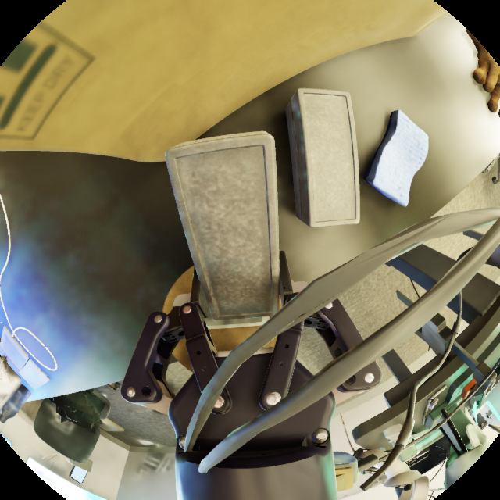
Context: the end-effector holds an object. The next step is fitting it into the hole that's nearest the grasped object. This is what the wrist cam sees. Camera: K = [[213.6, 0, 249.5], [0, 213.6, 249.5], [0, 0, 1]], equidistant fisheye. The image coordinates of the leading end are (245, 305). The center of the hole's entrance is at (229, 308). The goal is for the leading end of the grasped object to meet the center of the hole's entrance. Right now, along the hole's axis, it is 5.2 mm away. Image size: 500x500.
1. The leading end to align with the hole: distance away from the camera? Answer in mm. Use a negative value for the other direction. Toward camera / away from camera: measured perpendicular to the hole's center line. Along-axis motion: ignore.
+3.7
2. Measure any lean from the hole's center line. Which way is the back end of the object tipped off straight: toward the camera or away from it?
The back end is tipped away from the camera.
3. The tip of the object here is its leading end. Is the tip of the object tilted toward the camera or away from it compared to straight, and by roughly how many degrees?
Toward the camera, 13.9°
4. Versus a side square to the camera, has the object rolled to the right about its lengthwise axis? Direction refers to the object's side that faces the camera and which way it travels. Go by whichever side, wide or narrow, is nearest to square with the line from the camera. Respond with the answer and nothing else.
No
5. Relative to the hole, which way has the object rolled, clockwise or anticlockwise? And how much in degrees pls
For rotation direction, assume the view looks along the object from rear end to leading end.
Clockwise, 1.2°
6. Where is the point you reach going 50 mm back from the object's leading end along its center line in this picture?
(237, 257)
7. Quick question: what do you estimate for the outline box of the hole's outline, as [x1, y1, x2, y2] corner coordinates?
[198, 290, 263, 326]
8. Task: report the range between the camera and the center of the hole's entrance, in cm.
18.5 cm
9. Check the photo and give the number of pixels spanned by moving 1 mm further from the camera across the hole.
1.0
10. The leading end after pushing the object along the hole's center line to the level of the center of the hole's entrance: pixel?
(246, 308)
